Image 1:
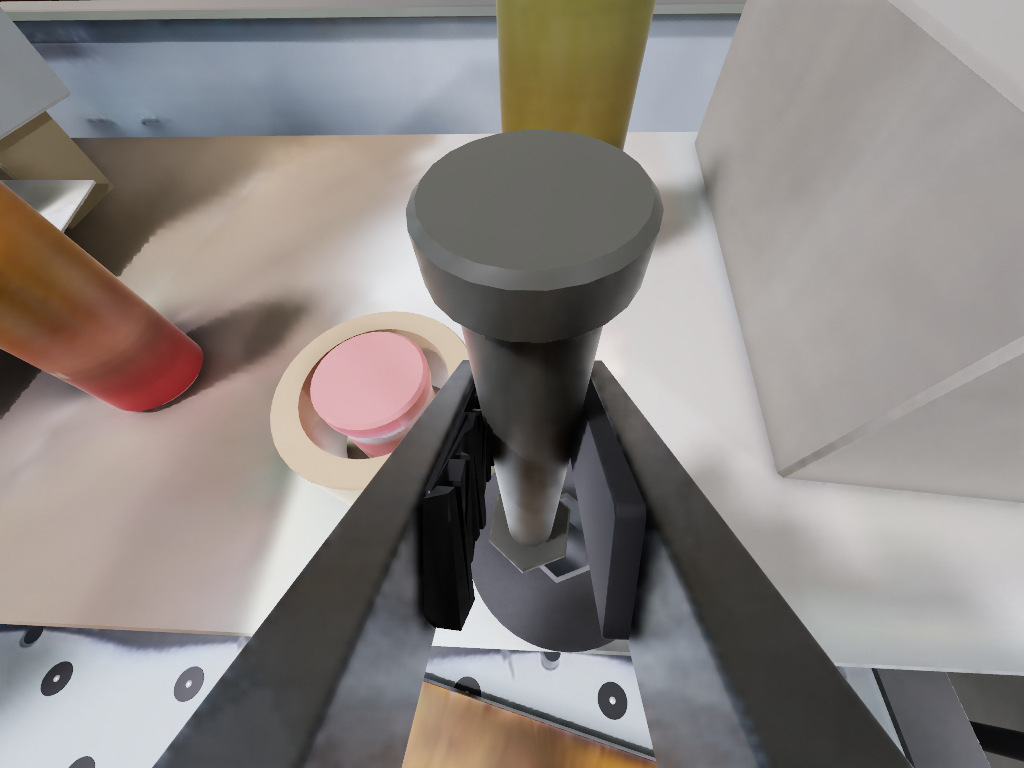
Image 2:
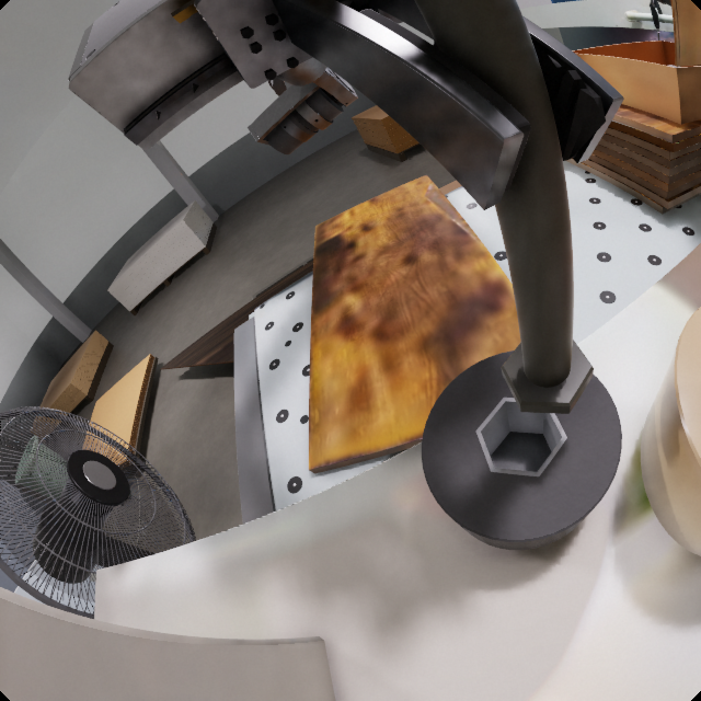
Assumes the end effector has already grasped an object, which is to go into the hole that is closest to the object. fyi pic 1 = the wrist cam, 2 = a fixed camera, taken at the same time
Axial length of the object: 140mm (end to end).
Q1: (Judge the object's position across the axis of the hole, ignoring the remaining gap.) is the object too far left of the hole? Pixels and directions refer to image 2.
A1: no

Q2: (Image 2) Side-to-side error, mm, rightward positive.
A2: 11 mm

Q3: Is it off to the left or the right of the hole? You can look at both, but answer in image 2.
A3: right

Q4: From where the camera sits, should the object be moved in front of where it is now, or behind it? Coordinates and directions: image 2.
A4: in front

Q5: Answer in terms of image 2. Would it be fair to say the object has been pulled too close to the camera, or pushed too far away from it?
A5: pushed
